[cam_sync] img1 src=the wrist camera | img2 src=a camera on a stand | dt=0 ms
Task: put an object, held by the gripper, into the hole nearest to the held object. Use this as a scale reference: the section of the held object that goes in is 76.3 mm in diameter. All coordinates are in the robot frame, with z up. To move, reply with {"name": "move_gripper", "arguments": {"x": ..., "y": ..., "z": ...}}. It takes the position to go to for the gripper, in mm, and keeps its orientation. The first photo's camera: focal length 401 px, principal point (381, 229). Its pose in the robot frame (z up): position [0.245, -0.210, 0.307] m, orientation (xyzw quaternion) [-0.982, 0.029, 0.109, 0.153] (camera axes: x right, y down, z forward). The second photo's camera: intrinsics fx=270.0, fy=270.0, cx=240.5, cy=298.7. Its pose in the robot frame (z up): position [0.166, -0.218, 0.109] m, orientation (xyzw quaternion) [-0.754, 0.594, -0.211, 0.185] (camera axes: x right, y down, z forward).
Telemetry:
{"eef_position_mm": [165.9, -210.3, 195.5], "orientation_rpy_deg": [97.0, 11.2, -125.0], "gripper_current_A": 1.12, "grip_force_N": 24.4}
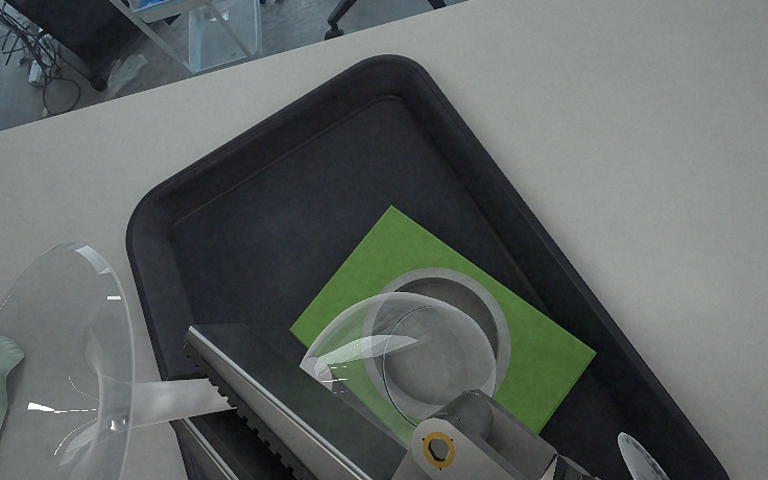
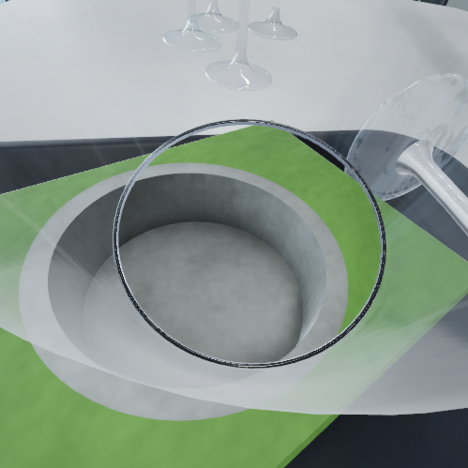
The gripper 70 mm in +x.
{"name": "move_gripper", "arguments": {"x": 235.9, "y": -210.3, "z": 195.5}}
